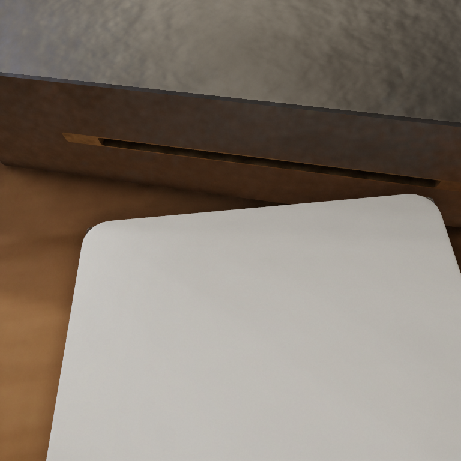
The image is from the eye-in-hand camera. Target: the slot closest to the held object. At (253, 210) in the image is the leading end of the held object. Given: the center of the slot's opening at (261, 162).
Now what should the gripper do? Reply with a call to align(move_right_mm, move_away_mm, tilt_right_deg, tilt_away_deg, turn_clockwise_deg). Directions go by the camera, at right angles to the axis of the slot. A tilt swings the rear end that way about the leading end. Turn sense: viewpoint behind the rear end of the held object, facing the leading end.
align(-0.1, -2.0, -11, 10, 4)

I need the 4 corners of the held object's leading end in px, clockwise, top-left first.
(97, 221), (420, 191), (416, 199), (101, 227)

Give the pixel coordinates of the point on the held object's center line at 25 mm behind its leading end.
(260, 313)

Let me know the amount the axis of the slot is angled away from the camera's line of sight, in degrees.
60

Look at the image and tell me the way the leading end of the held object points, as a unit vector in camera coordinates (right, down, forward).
[-0.03, -0.86, 0.50]

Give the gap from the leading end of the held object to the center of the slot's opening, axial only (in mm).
12

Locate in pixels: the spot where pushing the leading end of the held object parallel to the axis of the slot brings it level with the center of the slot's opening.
(261, 166)
